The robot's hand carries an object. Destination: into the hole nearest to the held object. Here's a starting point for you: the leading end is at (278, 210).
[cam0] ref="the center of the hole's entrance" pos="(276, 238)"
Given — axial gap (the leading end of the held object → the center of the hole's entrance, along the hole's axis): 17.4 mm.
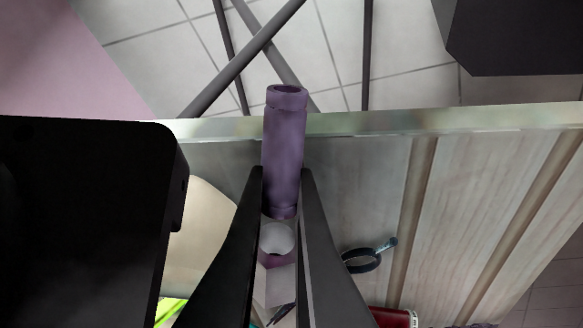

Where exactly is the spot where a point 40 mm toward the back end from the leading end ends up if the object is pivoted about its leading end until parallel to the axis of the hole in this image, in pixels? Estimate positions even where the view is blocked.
(284, 132)
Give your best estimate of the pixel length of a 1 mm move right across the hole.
2.6
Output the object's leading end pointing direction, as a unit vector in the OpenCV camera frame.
[-0.07, 0.90, 0.43]
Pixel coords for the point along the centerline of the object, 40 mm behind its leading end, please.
(286, 101)
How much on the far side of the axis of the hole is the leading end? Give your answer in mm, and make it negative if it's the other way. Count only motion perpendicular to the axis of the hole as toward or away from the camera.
1.5
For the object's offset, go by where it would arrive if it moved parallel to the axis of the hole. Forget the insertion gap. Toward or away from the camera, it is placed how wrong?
Too far away from the camera
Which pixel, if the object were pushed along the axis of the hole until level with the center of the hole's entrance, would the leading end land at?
(276, 234)
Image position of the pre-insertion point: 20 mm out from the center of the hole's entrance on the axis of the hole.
(278, 209)
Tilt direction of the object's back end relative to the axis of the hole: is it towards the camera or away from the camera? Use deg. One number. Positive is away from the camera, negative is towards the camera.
25
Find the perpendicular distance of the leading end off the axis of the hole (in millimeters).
1.5 mm
